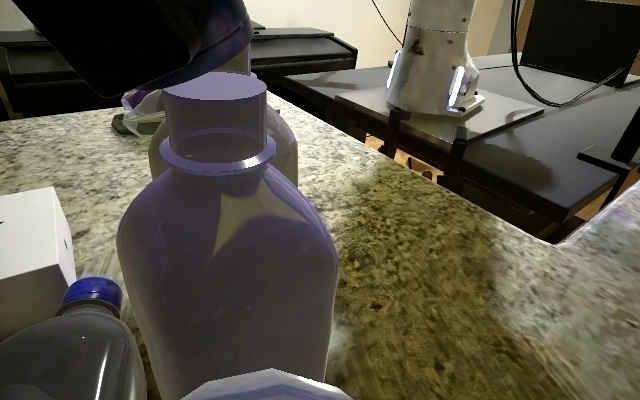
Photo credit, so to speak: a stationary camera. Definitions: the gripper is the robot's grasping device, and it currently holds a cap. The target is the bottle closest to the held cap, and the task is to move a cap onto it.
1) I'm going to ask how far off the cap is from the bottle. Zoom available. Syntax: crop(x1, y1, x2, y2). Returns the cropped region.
crop(140, 0, 420, 280)
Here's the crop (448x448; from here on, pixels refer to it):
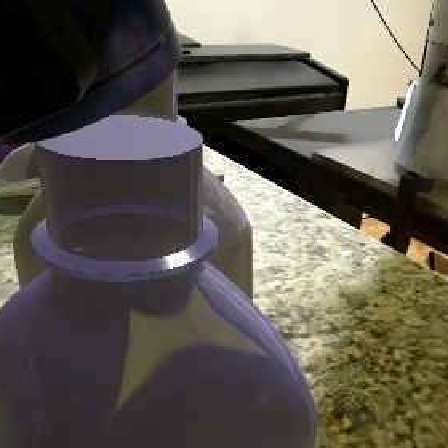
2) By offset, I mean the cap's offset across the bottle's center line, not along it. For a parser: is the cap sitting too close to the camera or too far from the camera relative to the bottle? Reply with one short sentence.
It is too close to the camera.
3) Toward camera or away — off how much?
4.8 mm toward the camera.
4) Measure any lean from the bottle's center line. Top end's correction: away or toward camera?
away
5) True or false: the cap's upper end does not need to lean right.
false
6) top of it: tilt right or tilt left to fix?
right
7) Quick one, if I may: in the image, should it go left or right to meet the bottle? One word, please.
right
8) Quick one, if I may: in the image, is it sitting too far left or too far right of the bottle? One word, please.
left
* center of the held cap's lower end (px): [82, 86]
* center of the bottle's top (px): [121, 134]
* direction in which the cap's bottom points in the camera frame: [0.26, 0.68, 0.69]
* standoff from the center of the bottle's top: 8.1 mm
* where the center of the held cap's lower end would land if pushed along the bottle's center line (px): [89, 143]
